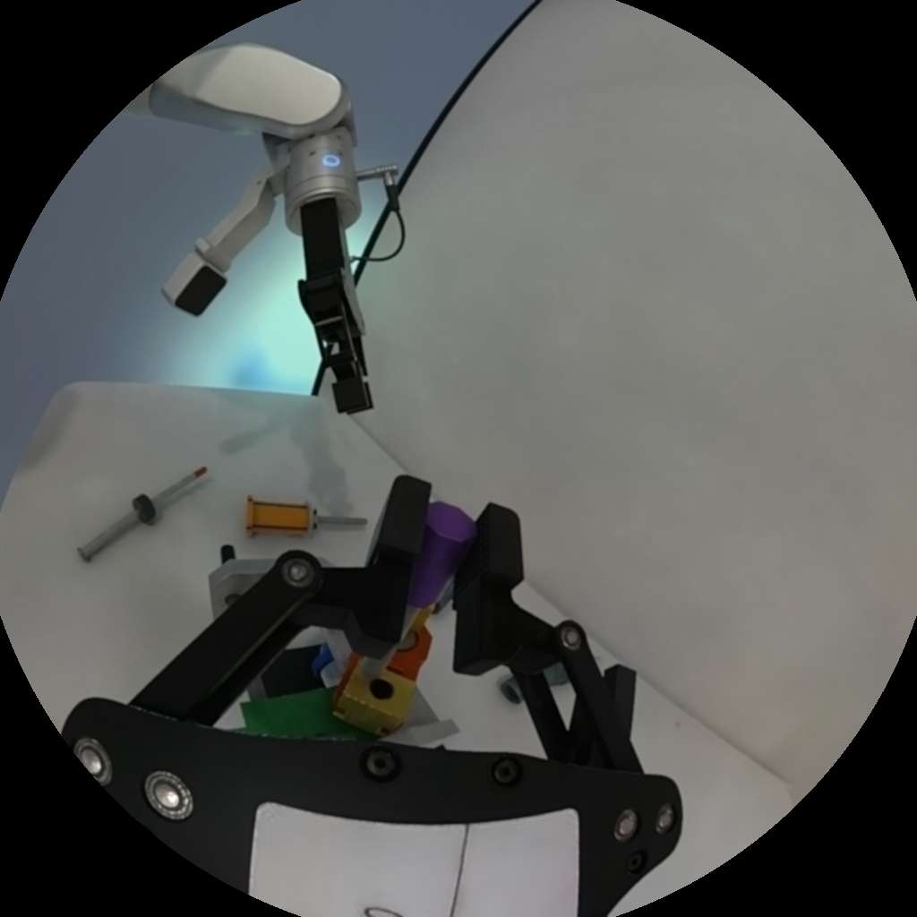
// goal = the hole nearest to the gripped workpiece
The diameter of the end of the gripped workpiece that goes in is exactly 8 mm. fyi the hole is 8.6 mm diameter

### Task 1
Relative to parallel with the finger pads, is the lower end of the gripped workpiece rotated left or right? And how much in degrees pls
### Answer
0.0 deg
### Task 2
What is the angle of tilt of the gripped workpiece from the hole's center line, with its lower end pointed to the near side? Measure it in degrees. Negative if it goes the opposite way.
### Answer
-1.4
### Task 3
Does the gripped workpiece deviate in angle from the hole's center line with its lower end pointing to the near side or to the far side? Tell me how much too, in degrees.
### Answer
1.4 deg to the far side
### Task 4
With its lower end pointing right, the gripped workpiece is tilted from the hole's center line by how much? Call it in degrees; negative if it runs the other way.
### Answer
0.3
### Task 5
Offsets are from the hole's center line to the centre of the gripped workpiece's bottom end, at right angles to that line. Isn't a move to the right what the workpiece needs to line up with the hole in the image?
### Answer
Yes
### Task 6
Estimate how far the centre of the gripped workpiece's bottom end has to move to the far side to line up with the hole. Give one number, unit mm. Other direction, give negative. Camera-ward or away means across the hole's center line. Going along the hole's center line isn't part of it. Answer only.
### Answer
-0.3
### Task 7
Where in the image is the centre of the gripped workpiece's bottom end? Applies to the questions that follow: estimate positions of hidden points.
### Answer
[368, 673]
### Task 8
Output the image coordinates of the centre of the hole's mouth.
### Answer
[381, 688]
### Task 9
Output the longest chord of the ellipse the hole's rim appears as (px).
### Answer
24
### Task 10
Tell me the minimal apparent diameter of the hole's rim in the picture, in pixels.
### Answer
19
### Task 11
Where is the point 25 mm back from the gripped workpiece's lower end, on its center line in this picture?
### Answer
[386, 641]
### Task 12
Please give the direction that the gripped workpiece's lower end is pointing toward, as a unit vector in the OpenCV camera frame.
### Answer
[-0.40, 0.84, 0.36]
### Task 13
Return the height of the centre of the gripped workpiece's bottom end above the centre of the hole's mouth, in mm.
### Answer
4.8
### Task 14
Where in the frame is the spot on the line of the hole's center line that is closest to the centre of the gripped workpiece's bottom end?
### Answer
[384, 683]
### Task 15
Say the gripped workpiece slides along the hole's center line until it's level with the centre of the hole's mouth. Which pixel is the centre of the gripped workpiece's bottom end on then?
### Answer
[365, 679]
